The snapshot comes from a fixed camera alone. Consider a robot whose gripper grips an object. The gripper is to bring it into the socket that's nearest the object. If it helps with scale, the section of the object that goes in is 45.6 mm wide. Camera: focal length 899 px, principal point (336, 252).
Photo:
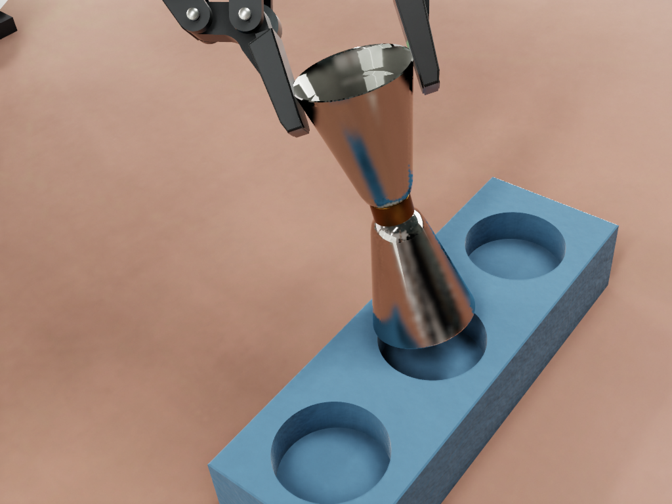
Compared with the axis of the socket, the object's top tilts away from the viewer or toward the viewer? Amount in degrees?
9 deg away

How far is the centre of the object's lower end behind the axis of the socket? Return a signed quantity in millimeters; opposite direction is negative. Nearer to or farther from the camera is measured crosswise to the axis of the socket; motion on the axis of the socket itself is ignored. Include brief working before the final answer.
Bottom at (423, 313), socket at (431, 337)
Gap along the axis ≈ 7.8 mm
Pushed straight in, it lands at (424, 325)
Its miss has a component of 11.5 px away from the viewer
Scale that way ≈ 1.7 px/mm
Offset = 11.5 / 1.7 = 6.8 mm
So: +6.8

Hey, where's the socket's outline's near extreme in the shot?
(432, 380)

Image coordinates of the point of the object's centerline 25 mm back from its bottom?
(410, 268)

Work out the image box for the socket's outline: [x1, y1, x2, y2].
[377, 297, 487, 380]

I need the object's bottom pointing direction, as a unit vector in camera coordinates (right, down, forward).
[0.28, 0.80, 0.53]

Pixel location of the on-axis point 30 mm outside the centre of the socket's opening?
(431, 289)

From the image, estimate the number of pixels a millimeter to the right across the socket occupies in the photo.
2.3

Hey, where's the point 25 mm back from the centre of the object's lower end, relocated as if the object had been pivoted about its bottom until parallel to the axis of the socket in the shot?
(423, 273)

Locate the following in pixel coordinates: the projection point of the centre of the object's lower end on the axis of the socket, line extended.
(431, 325)
